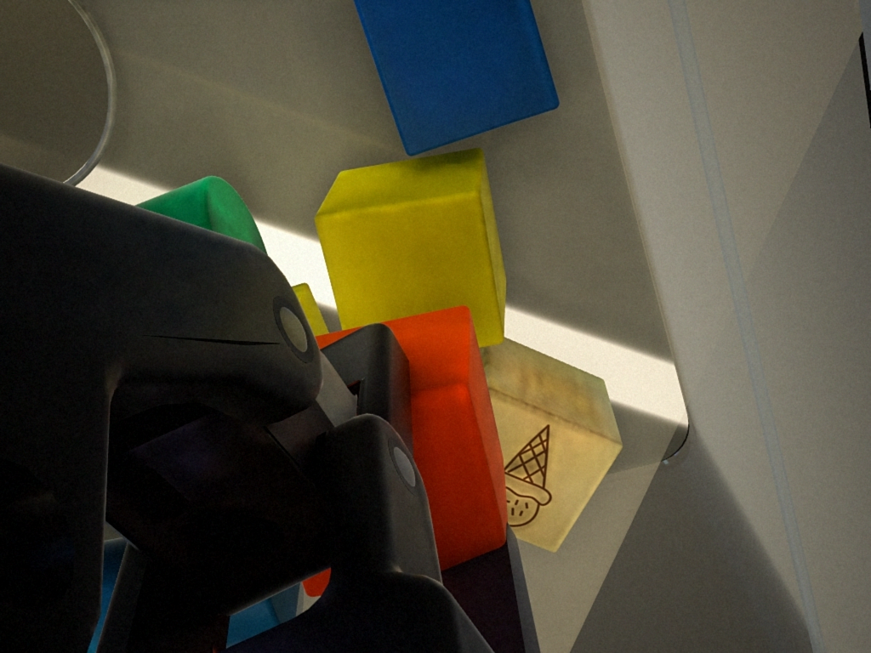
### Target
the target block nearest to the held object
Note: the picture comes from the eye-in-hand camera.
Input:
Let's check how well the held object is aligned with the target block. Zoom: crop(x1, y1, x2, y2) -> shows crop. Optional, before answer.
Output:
crop(160, 120, 670, 630)
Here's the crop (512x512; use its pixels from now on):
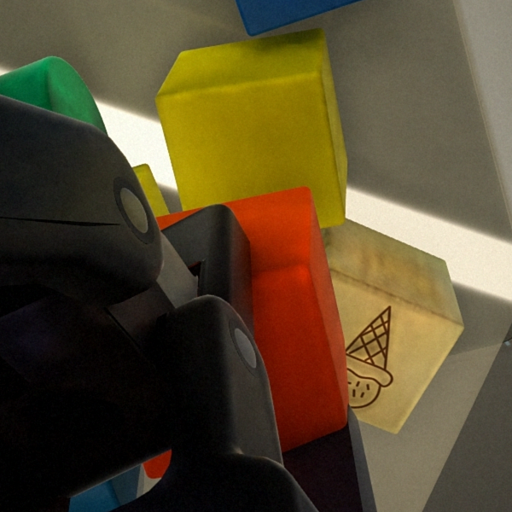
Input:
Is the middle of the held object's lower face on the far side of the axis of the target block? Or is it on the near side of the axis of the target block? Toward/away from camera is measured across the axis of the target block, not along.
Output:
Far side
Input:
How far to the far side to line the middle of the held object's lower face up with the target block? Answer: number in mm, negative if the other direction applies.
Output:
-9.1
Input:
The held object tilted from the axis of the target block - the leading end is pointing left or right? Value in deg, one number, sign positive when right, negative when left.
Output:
0
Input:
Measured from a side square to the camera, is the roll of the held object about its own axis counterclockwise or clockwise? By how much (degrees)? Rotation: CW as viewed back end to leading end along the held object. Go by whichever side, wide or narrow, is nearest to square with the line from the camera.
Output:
21° counterclockwise
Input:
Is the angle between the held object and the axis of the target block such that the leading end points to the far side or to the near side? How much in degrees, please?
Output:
0°
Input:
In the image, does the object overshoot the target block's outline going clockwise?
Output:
No.
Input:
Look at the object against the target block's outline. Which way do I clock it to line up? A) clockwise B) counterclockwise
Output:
A
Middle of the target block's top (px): (253, 164)
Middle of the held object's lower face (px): (236, 282)
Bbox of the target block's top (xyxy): [153, 70, 347, 251]
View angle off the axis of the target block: 22°
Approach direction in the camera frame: [0.02, -0.42, 0.91]
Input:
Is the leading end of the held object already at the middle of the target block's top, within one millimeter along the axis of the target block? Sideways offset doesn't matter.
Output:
No
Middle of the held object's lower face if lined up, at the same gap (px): (244, 232)
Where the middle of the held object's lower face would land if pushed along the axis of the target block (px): (245, 210)
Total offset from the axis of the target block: 9.1 mm
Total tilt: 0°
